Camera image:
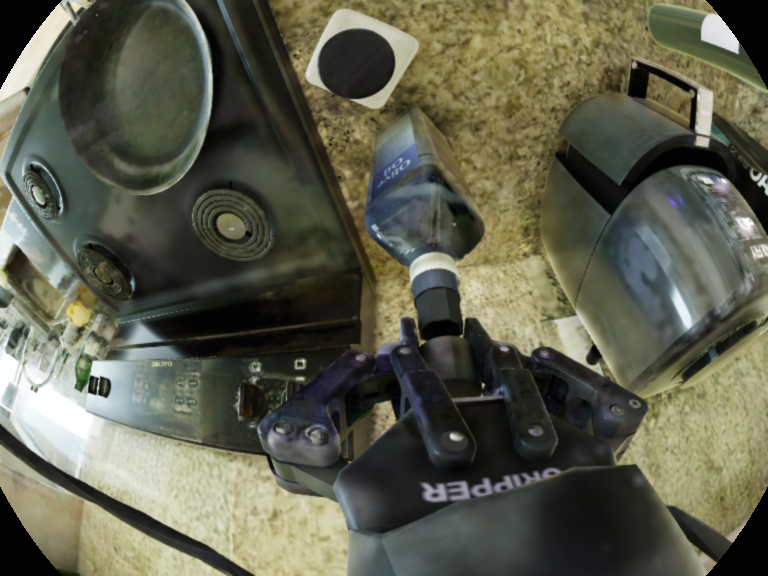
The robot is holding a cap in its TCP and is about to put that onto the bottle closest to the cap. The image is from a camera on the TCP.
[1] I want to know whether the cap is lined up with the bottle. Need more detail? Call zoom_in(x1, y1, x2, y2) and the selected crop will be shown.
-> zoom_in(350, 290, 490, 430)
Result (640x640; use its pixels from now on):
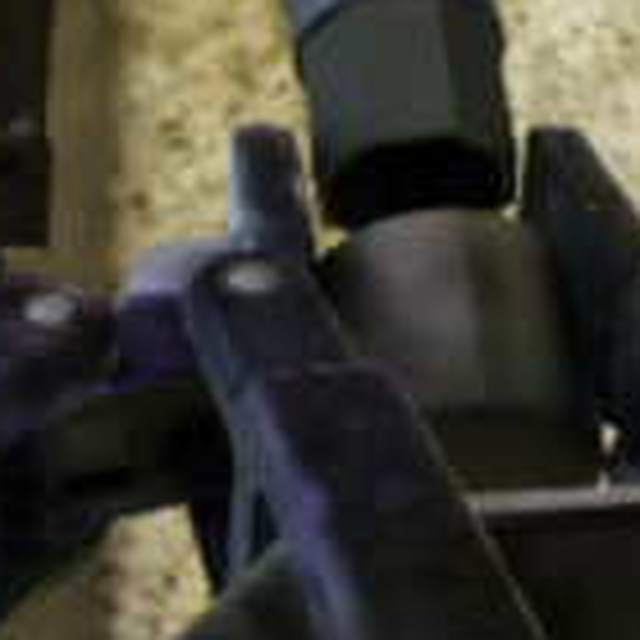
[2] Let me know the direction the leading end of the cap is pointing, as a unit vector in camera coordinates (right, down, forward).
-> [0.03, -0.61, 0.79]
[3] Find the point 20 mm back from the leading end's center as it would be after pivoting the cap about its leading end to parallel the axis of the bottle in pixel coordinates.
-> x=448, y=465
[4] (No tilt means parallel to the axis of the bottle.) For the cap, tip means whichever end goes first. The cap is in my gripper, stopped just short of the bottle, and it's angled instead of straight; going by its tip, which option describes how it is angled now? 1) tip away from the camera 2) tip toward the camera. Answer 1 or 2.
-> 1
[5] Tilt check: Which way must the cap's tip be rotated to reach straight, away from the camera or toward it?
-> The tip must be rotated 11° toward the camera.
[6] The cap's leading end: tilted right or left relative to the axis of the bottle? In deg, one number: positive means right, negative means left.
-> -1
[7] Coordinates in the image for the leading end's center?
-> x=431, y=303
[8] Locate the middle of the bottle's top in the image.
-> x=417, y=191
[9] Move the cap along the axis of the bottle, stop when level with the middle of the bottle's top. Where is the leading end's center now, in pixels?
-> x=416, y=180
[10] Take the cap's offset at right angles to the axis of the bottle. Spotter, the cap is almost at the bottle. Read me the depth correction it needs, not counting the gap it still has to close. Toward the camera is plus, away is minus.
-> -2.4 mm
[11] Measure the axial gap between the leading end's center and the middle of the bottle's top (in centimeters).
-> 1.70 cm
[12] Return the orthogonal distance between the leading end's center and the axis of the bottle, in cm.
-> 0.24 cm
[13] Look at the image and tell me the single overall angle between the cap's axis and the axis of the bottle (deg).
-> 11°
